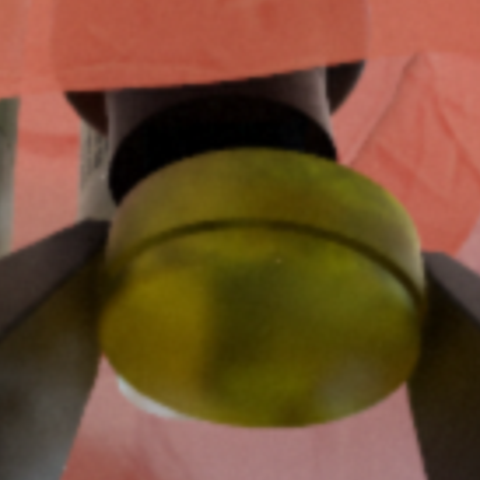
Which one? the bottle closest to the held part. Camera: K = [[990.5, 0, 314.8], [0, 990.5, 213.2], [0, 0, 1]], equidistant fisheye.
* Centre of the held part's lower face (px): [264, 256]
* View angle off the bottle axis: 49 deg
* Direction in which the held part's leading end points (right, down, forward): [0.02, -0.76, 0.65]
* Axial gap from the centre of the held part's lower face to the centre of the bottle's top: 13.3 mm
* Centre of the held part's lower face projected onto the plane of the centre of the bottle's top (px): [253, 178]

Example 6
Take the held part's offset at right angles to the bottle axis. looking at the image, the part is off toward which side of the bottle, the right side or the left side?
the right side

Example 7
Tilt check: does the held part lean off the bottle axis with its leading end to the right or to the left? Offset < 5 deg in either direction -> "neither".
Right

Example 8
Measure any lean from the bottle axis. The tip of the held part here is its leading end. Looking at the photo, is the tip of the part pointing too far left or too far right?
It's pointing too far right.
